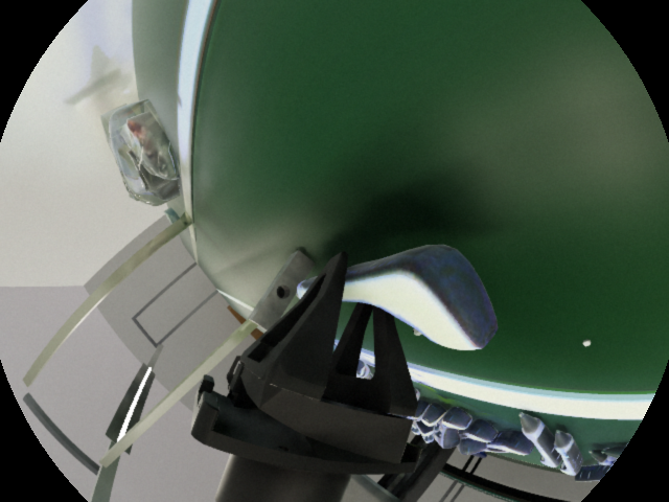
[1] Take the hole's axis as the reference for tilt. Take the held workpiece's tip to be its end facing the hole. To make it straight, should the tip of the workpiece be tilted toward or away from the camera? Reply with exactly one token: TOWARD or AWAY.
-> TOWARD
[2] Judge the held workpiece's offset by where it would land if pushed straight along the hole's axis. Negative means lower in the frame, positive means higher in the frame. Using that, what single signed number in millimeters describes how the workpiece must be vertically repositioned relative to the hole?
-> +4 mm
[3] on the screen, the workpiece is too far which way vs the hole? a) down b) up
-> a
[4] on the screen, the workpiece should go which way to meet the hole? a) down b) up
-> b
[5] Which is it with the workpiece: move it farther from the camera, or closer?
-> Move it closer to the camera, 8 mm.
